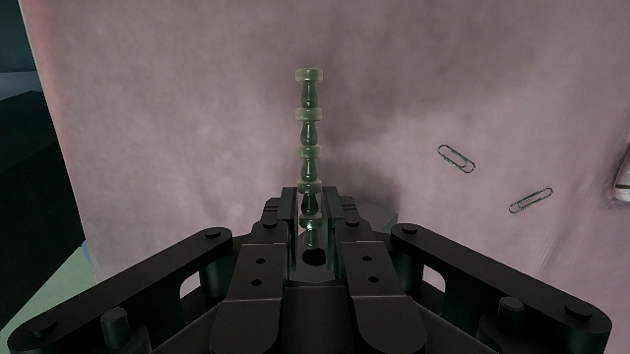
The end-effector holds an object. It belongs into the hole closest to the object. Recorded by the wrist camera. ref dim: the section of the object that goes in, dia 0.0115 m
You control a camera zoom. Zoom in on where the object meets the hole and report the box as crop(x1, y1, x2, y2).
crop(260, 170, 390, 300)
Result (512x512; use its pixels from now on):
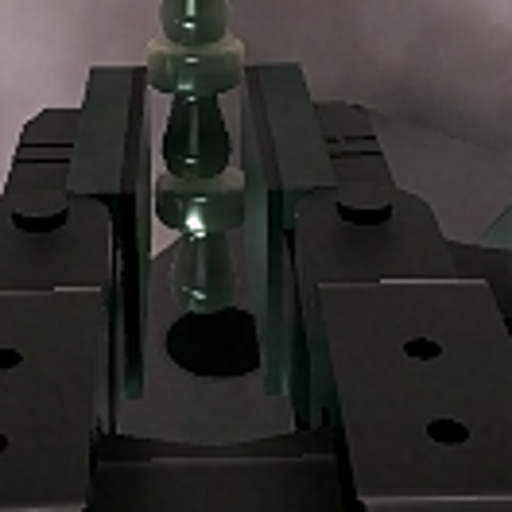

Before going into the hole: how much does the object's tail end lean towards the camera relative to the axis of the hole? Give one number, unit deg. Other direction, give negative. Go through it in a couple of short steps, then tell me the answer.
If it were straight, the object would be seen about 52° from end-on
It's seen about 66° from end-on
Its tail end leans 66 - 52 = 14° away from the camera, so its leading end points towards the camera
Final answer: -14

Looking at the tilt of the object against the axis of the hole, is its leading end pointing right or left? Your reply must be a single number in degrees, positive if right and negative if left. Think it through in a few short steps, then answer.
Leading end at (204, 304)
30 mm back along its center line: (200, 62)
If it were straight, that would be at (205, 86)
The difference has a component of 5.6 px left
At about 8.86 px/mm, that's 5.6 / 8.86 = 0.6 mm
Its tail end leans asin(0.6 / 30) = 1° that way, so its leading end points right
Final answer: +1

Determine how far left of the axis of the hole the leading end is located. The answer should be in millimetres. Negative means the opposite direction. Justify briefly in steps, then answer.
Leading end at (204, 304), hole at (219, 341)
Gap along the axis ≈ 5.6 mm
Pushed straight in, it lands at (204, 341)
Its miss has a component of 15.5 px left
Scale that way ≈ 8.19 px/mm
Offset = 15.5 / 8.19 = 1.9 mm
Final answer: +1.9
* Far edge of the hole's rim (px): (219, 306)
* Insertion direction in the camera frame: [-0.01, 0.89, 0.45]
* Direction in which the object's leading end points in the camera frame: [0.01, 0.97, 0.22]
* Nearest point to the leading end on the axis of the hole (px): (220, 304)
